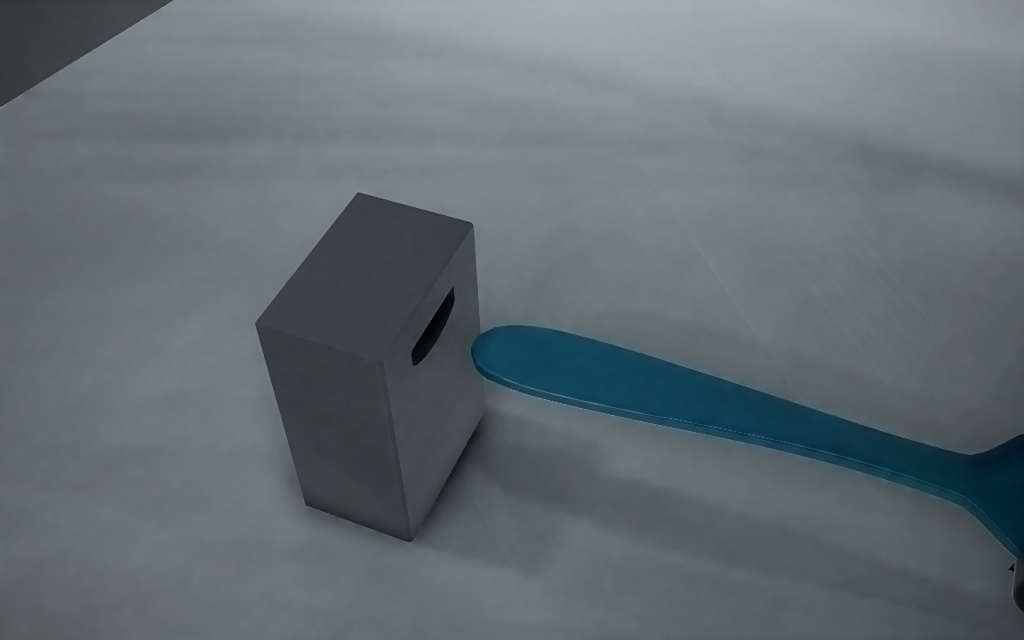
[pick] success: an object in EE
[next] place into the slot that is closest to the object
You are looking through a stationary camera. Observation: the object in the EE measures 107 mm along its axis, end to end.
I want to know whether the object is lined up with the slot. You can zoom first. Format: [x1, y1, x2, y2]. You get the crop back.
[250, 20, 760, 530]
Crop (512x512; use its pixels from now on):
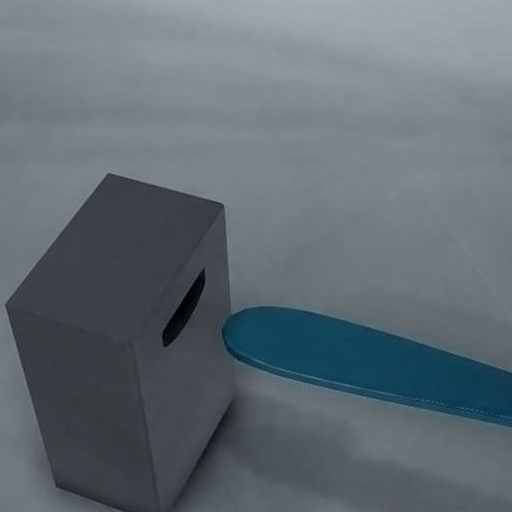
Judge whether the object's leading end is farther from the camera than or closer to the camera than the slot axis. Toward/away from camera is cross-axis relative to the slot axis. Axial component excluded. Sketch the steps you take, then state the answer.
Leading end at (225, 327), slot at (184, 311)
Gap along the axis ≈ 4.2 mm
Pushed straight in, it lands at (200, 319)
Its miss has a component of 17.2 px farther from the camera
Scale that way ≈ 2.23 px/mm
Offset = 17.2 / 2.23 = 7.7 mm
Final answer: farther
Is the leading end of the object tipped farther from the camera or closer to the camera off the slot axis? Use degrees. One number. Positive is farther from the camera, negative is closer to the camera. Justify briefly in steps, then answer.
If it were straight, the object would be seen about 72° from end-on
It's seen about 76° from end-on
Its tail end leans 76 - 72 = 4° farther from the camera, so its leading end points closer to the camera
Final answer: -4
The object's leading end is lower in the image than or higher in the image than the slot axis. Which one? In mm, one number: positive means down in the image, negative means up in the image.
+0.5
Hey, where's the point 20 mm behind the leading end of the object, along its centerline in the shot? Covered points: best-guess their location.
(350, 364)
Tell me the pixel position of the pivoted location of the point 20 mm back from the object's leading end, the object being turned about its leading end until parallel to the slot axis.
(348, 364)
